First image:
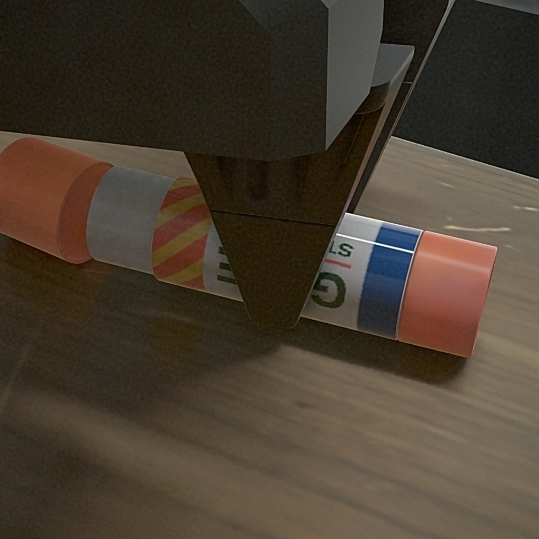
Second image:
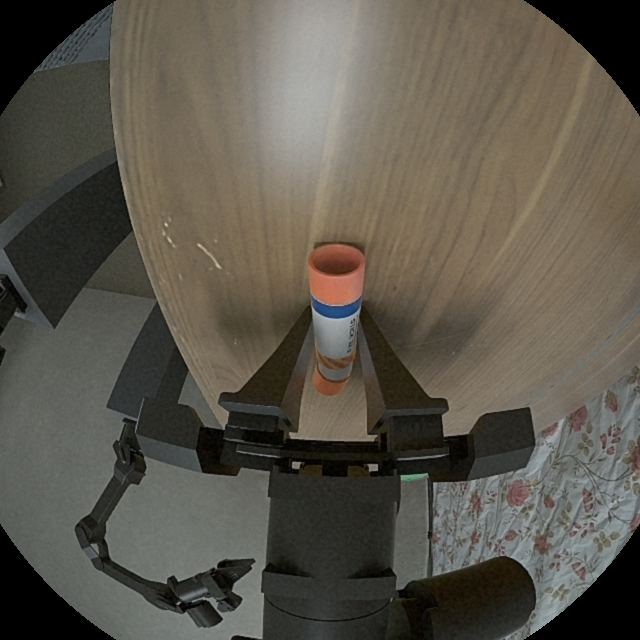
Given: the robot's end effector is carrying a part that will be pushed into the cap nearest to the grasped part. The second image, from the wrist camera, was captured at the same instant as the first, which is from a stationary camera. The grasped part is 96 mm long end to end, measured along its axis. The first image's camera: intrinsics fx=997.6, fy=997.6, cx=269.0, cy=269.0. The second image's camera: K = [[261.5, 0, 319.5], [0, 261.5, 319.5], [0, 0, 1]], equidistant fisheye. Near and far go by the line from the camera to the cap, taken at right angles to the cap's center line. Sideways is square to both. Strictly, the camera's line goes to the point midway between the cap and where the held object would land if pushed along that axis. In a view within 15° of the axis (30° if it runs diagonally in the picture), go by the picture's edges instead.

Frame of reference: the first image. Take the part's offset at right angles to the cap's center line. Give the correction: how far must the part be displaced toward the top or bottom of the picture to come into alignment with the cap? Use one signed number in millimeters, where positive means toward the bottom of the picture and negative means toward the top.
+1.6 mm
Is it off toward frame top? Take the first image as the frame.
Yes
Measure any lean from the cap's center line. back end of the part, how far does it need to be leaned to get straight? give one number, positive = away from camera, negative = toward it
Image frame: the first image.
-9.5°
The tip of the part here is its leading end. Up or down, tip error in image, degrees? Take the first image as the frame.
Down 7.1°
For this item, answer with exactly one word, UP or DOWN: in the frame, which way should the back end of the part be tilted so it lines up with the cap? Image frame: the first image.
DOWN
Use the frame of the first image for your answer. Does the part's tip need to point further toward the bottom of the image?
No
